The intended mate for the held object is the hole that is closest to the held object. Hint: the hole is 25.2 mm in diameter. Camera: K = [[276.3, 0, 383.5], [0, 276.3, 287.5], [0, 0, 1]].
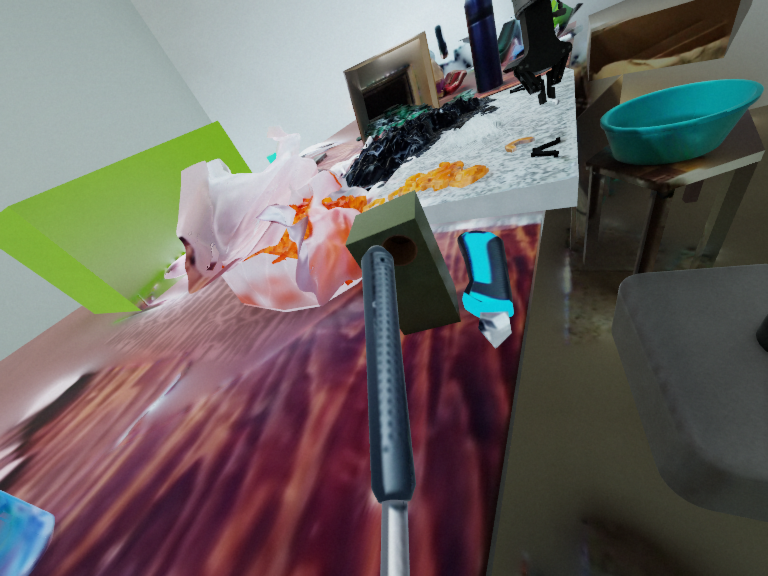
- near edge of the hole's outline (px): (401, 235)
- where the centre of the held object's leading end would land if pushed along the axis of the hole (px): (377, 250)
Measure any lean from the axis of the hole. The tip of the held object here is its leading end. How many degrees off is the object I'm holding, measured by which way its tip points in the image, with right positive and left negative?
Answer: -8°
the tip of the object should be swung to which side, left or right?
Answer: right
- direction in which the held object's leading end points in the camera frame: [-0.04, -0.72, 0.69]
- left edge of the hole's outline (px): (381, 248)
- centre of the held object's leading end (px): (376, 252)
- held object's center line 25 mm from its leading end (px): (377, 276)
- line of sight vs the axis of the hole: 33°
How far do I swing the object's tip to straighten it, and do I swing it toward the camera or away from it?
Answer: 5°, away from the camera
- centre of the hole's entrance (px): (398, 250)
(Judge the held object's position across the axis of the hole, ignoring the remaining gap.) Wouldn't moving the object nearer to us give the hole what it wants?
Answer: Yes
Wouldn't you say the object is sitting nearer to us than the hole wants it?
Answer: No
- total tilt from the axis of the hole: 9°
